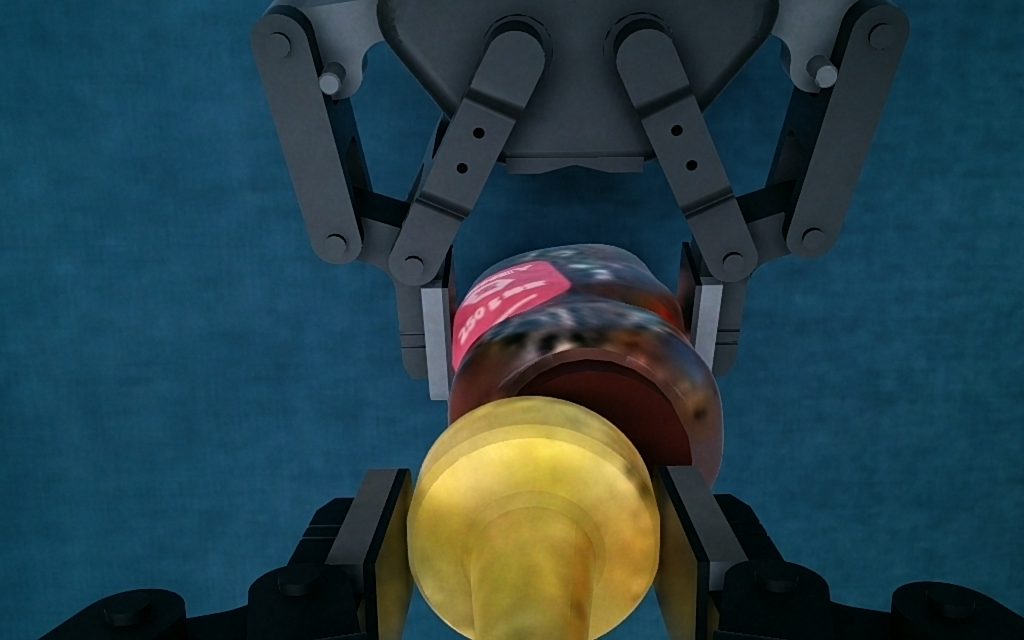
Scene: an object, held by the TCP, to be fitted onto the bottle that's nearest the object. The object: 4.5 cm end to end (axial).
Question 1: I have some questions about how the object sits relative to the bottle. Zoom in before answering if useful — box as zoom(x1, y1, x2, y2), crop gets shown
zoom(130, 10, 760, 640)
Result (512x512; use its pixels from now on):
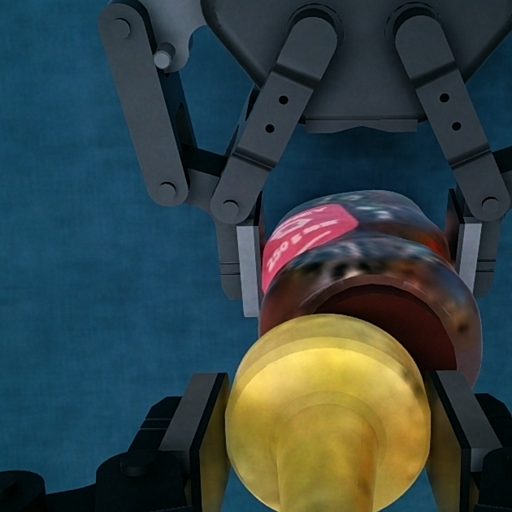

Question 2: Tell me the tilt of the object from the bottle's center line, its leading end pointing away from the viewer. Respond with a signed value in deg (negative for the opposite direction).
-4

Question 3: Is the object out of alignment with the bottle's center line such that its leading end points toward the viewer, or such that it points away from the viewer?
toward

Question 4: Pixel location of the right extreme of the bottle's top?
(456, 359)

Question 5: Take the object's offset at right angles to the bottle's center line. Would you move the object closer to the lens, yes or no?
Yes

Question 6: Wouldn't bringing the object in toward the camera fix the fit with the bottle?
Yes

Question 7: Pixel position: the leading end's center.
(327, 403)

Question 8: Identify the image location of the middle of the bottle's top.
(376, 370)

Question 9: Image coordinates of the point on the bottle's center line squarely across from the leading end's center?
(381, 389)

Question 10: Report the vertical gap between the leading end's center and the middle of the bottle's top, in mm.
11.0

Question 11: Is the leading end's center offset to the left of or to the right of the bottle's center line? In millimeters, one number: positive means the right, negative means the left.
-11.9

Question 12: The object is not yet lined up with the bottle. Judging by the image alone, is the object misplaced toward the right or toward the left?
Toward the left

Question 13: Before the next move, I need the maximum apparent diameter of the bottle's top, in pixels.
160

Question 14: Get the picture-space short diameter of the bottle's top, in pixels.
149

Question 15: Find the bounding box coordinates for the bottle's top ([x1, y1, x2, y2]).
[297, 294, 456, 444]

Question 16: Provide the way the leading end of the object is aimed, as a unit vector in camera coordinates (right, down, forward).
[0.02, -0.26, 0.96]

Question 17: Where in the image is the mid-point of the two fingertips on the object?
(327, 426)

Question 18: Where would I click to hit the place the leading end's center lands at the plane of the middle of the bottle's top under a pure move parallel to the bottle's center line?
(326, 383)
